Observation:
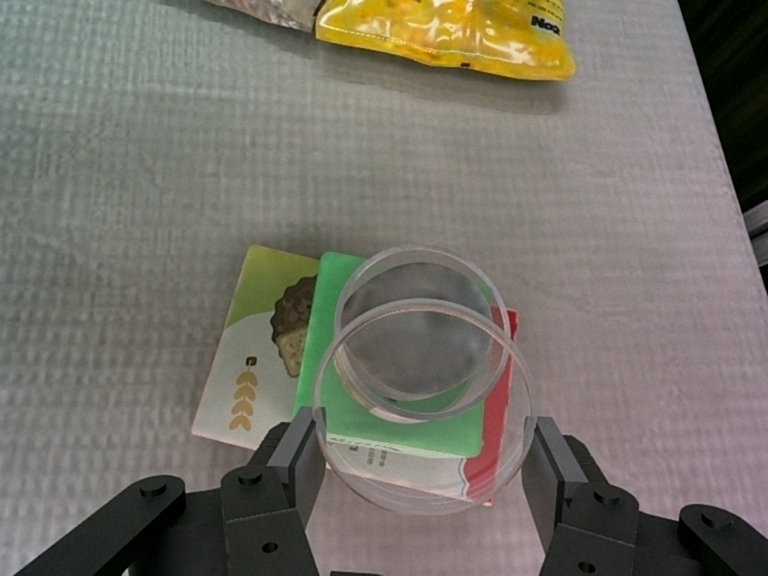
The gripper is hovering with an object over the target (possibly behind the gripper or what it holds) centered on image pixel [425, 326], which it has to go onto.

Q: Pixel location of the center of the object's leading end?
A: (422, 400)
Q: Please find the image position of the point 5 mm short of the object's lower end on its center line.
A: (423, 393)
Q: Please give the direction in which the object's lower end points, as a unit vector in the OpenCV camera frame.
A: [0.03, 0.57, 0.82]
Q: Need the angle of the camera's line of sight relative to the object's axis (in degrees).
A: 22.8°
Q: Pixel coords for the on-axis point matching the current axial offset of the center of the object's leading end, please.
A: (434, 316)
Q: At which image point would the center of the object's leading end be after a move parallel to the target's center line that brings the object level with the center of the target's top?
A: (413, 405)
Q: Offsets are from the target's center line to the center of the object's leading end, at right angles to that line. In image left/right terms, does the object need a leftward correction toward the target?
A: No
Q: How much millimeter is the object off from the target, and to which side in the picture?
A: 4 mm to the left
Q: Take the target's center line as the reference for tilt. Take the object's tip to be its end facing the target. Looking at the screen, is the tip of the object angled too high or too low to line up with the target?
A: Too low
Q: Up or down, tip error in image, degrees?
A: Down 16.6°
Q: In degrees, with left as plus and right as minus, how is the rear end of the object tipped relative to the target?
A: +9.6°
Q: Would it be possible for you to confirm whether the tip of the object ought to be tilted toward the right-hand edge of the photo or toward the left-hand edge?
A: It ought to be tilted toward the left-hand edge.
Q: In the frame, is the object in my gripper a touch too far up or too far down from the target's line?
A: down
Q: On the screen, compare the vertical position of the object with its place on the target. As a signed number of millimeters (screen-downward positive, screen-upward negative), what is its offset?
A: +25 mm
